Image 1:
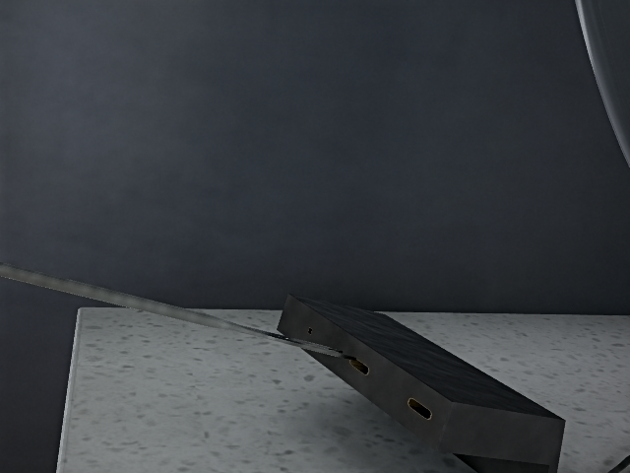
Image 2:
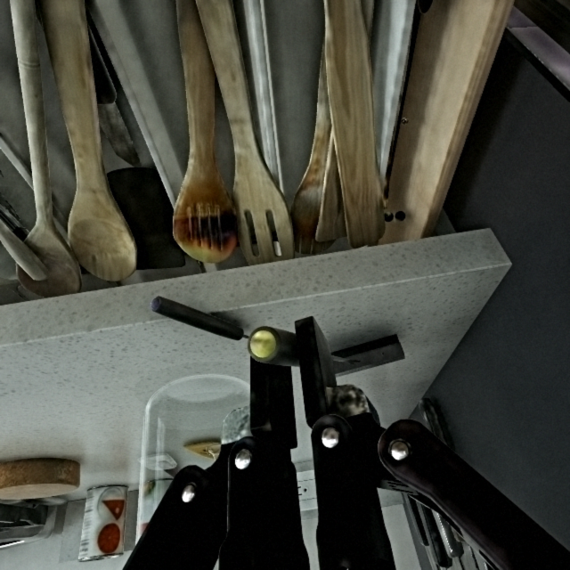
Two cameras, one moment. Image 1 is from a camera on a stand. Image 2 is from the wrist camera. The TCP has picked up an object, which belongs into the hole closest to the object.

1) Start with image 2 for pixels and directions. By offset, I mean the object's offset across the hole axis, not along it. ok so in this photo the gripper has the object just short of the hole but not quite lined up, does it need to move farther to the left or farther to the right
farther to the left
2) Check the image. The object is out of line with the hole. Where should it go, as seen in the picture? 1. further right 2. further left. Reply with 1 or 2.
2
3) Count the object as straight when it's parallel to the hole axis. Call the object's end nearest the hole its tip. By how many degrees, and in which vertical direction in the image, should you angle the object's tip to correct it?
3° down
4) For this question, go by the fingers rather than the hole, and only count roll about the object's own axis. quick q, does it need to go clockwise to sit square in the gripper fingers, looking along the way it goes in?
yes
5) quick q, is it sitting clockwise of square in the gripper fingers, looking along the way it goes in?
no
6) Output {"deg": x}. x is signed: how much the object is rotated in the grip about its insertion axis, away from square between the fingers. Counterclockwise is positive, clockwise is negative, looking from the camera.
{"deg": 6}
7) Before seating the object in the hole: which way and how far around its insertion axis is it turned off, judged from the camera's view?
counterclockwise 6°
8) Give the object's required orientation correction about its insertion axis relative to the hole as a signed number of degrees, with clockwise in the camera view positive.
6°
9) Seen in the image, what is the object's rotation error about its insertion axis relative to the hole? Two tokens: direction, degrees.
anticlockwise 6
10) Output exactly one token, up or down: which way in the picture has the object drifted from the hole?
down
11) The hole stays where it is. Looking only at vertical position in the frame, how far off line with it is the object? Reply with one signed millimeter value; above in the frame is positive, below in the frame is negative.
-1 mm
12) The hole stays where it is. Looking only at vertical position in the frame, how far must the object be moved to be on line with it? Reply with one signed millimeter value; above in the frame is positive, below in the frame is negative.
+1 mm
